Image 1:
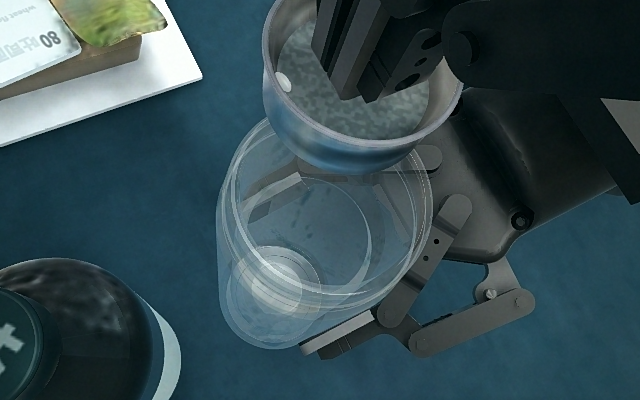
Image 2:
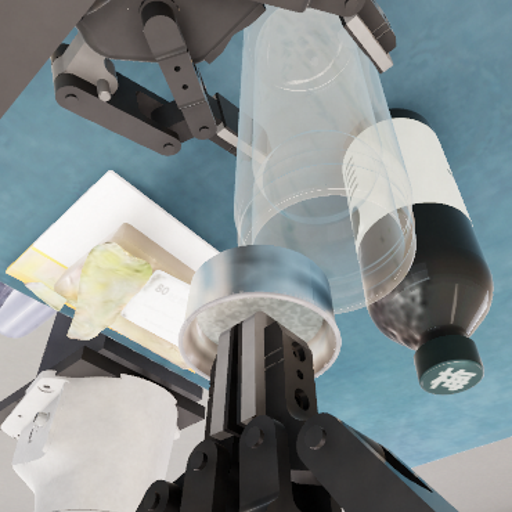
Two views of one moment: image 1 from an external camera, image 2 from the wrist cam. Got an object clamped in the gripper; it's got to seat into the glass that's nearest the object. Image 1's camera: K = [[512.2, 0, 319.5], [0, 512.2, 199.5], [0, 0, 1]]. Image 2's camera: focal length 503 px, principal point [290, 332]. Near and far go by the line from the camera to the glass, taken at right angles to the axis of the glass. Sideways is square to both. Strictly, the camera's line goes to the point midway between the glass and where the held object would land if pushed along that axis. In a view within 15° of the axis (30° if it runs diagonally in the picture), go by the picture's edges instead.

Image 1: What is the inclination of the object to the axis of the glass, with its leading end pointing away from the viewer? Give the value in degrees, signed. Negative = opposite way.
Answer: 0
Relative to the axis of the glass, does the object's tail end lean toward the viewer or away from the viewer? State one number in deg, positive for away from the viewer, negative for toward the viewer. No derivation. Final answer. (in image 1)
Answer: 0
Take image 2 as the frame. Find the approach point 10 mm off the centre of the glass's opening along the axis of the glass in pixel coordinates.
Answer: [330, 281]
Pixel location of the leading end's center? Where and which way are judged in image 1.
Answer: [346, 97]
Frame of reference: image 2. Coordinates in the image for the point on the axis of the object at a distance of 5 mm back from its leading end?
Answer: [260, 307]
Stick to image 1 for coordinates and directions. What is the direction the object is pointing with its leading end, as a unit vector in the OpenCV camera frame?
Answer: [-0.18, 0.33, 0.93]
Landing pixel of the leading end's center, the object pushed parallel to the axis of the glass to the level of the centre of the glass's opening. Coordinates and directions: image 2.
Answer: [260, 269]
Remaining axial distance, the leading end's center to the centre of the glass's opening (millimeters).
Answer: 13 mm
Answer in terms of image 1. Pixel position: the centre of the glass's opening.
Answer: [333, 192]
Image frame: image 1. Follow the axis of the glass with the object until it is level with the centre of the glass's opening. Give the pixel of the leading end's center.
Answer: [337, 119]
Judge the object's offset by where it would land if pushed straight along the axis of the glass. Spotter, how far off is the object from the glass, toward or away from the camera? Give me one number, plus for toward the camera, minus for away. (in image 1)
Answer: -22 mm
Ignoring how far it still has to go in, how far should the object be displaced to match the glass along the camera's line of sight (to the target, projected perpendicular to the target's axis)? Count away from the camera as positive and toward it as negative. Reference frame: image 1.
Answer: -22 mm
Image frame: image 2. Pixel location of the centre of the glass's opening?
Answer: [327, 260]
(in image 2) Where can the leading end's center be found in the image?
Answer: [260, 296]
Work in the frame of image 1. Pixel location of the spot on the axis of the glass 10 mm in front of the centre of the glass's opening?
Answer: [340, 179]
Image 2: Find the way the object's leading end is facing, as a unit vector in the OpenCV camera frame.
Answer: [-0.03, -0.79, 0.61]
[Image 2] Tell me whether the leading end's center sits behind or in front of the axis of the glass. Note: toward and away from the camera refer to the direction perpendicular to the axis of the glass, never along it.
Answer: Behind
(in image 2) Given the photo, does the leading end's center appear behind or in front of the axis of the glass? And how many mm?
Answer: Behind, 2 mm
